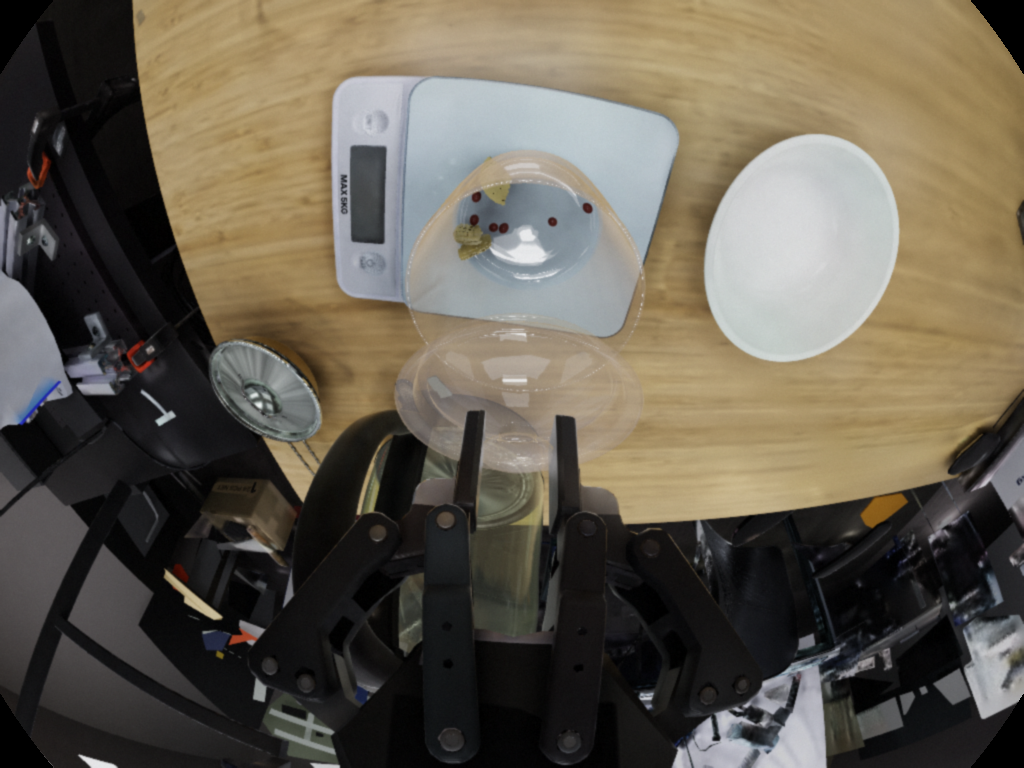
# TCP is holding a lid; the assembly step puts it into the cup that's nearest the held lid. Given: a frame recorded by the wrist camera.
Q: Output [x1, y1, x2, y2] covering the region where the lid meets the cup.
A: [310, 0, 880, 570]
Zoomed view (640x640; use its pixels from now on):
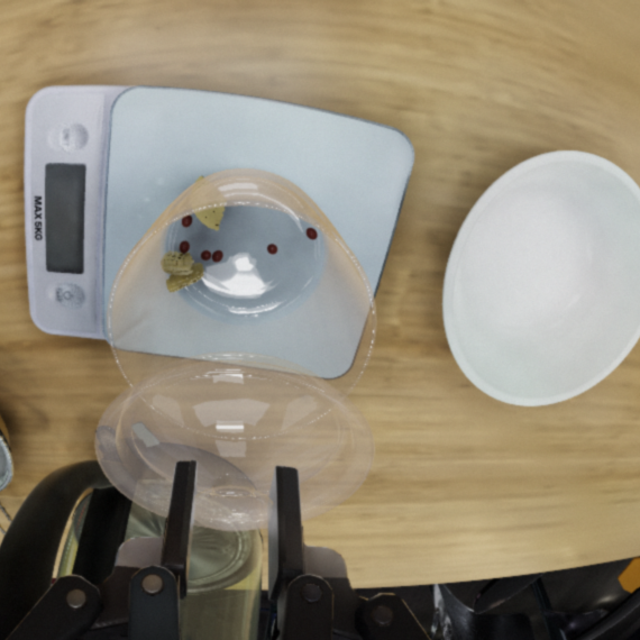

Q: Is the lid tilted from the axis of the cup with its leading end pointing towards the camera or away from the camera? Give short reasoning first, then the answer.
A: Leading end at (235, 435)
30 mm back along its center line: (232, 512)
If it were straight, that would be at (232, 500)
The difference has a component of 14.0 px away from the camera
At about 2.15 px/mm, that's 14.0 / 2.15 = 6.5 mm
Its back end leans asin(6.5 / 30) = 13° that way, so its leading end points towards the camera
Answer: Towards

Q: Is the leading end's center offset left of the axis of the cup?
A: Yes

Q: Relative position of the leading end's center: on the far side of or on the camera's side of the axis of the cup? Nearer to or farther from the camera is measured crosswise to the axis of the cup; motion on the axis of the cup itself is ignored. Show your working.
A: Leading end at (235, 435), cup at (241, 336)
Gap along the axis ≈ 9.5 mm
Pushed straight in, it lands at (235, 419)
Its miss has a component of 83.0 px away from the camera
Scale that way ≈ 2.45 px/mm
Offset = 83.0 / 2.45 = 33.9 mm
Answer: Far side
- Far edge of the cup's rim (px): (236, 437)
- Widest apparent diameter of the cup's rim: 261 px
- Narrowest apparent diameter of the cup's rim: 230 px
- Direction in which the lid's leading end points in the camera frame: [0.04, -0.79, 0.61]
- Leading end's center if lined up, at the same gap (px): (240, 350)
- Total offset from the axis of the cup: 33.9 mm
